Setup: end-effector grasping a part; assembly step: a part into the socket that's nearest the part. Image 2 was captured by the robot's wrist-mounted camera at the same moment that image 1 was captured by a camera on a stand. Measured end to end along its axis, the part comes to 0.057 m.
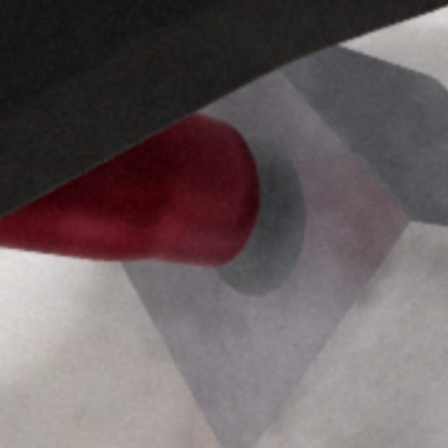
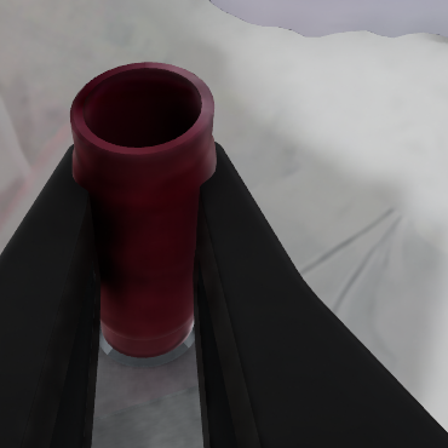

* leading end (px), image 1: [209, 191]
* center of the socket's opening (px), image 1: [249, 212]
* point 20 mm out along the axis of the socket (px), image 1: [58, 184]
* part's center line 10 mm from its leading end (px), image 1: [118, 171]
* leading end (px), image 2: [148, 320]
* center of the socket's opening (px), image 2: [148, 325]
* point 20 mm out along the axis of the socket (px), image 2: [148, 265]
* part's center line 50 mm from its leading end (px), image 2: [143, 145]
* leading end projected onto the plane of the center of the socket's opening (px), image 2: [148, 337]
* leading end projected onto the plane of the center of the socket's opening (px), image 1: [261, 200]
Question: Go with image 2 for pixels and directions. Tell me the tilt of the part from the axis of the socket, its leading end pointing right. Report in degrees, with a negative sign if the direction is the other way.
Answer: 0.7
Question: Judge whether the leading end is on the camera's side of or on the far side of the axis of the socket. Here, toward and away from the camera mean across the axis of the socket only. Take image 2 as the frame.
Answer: camera's side
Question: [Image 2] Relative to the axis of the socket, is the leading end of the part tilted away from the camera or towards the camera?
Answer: away
